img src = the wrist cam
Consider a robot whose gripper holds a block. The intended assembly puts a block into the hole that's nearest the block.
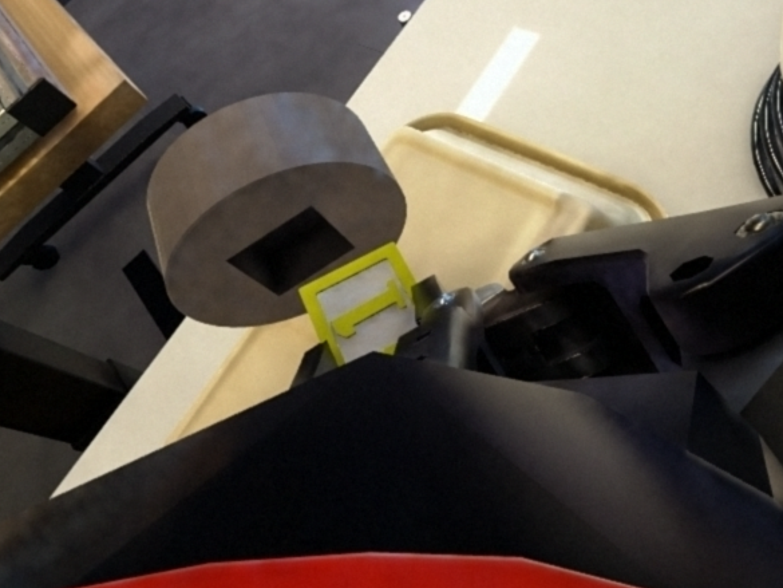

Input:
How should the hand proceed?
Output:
Swing the block's tail end 2° nearer to the camera, pivoting on its leading end. Turn it 13° anticlockwise, as seen from its tail end. Shift the block 13.3 mm to the left and 9.7 mm further from the camera. Then push it straight in.

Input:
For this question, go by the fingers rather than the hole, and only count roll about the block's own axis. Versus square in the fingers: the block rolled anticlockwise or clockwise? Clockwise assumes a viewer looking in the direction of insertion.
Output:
clockwise

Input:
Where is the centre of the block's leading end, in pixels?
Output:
(356, 288)

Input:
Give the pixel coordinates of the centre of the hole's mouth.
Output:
(294, 253)

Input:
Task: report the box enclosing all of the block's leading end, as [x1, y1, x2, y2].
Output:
[297, 241, 407, 330]

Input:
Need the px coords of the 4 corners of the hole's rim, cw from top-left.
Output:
(225, 260), (311, 205), (355, 247), (279, 296)

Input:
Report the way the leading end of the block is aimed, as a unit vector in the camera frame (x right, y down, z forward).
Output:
[-0.41, -0.67, 0.62]

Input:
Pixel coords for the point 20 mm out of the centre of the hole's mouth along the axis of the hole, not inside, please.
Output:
(314, 305)

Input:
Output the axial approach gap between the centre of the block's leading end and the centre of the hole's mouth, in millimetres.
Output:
26.0

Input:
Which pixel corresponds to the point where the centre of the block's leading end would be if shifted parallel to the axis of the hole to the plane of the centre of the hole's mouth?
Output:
(325, 220)
